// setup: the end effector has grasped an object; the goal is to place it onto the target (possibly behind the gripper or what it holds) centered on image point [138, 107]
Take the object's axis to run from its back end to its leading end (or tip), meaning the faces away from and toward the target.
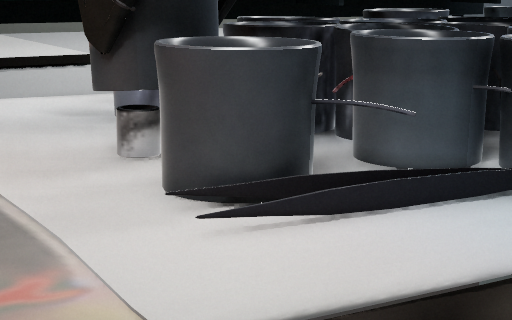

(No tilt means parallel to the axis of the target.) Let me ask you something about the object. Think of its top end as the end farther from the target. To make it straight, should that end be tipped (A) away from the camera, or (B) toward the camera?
B

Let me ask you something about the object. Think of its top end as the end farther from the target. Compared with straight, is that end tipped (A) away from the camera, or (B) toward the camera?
A

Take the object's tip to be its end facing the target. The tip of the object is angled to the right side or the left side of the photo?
It is angled to the right side.

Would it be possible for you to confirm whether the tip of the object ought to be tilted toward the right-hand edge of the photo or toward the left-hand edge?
It ought to be tilted toward the left-hand edge.

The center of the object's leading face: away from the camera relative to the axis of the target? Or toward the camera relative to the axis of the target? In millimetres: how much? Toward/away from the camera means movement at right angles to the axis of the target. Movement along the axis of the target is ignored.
Unclear from this view: somewhere between 3 mm away and 16 mm away. I'd look again from closer, or from another side.
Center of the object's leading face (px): (156, 87)
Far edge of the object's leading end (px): (156, 85)
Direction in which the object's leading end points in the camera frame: [0.05, 0.99, 0.11]
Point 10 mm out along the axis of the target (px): (138, 82)
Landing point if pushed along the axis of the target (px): (157, 104)
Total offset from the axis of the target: 11 mm
